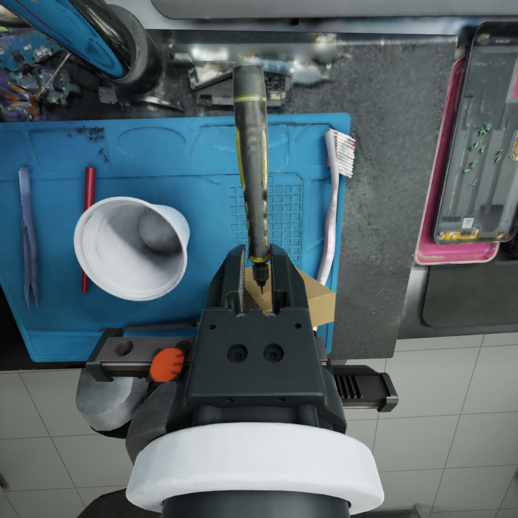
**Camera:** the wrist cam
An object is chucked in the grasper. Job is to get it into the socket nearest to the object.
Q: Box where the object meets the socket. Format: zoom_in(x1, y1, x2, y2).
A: zoom_in(210, 220, 310, 320)
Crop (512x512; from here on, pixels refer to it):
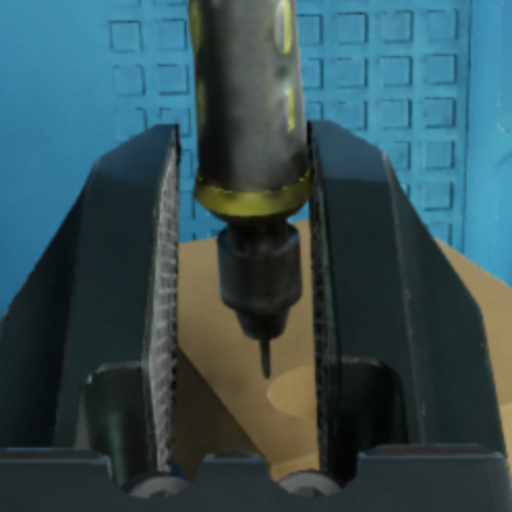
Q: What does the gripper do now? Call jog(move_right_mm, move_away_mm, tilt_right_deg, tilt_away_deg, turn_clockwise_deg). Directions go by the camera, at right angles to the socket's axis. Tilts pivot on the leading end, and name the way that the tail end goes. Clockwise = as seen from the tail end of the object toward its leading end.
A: jog(7.7, 0.3, 0, 6, 0)
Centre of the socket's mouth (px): (325, 390)
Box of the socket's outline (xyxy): [267, 363, 383, 420]
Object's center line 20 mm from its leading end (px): (258, 243)
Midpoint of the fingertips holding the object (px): (255, 134)
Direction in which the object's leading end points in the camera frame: [0.06, 0.90, 0.44]
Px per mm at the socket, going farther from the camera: 3.6
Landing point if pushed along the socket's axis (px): (268, 394)
